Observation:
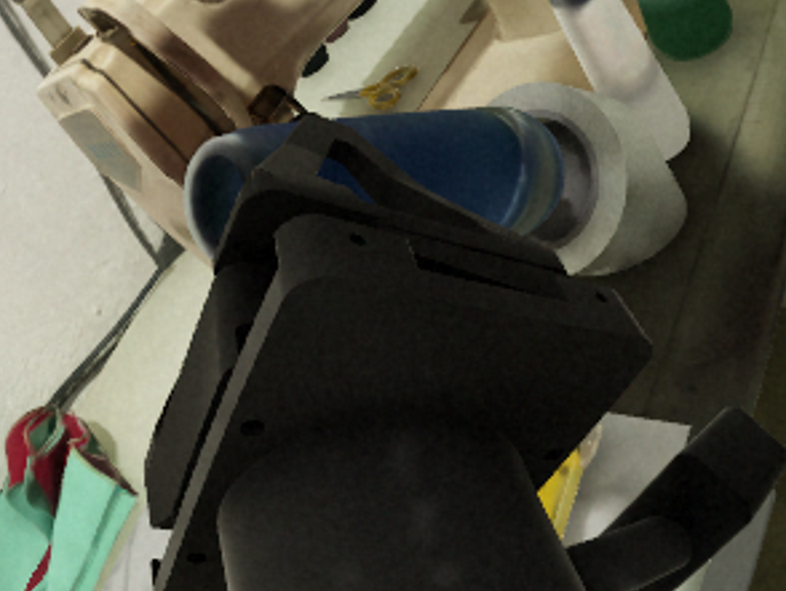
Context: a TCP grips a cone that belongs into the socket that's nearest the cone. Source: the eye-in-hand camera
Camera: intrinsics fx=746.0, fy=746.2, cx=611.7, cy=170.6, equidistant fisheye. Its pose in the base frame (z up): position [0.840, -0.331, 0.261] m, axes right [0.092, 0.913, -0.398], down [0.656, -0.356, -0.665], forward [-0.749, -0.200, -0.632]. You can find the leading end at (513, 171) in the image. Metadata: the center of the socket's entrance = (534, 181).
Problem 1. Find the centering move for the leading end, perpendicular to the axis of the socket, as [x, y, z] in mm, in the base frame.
[-0.3, -7.4, -1.7]
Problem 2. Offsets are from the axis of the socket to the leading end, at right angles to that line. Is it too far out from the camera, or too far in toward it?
Too far in toward the camera, 6.7 mm.
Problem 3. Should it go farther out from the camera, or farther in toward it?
Farther out from the camera, 6.7 mm.
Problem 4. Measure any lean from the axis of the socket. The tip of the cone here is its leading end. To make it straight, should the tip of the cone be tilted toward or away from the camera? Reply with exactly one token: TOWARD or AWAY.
TOWARD
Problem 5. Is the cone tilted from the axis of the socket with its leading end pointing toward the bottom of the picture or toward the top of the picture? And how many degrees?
4 deg up
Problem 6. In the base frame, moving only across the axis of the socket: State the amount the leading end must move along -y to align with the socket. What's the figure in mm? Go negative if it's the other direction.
+7.4
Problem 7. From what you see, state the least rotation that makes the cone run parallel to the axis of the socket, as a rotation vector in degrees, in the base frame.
[0, -5, -2]
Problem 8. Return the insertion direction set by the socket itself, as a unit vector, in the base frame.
[-0.63, 0.20, -0.75]
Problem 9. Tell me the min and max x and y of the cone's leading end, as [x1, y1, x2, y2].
[466, 114, 565, 228]
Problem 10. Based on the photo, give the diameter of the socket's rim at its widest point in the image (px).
129
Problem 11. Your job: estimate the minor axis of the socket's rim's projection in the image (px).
110
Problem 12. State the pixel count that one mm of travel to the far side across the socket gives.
1.9
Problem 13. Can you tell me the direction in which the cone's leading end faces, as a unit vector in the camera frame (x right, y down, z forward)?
[0.37, -0.05, 0.93]
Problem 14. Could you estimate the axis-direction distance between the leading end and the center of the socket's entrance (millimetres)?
27.7
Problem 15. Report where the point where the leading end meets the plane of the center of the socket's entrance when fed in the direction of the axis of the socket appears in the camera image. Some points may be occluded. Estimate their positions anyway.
(547, 173)
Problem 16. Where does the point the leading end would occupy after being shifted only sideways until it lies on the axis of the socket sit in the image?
(499, 180)
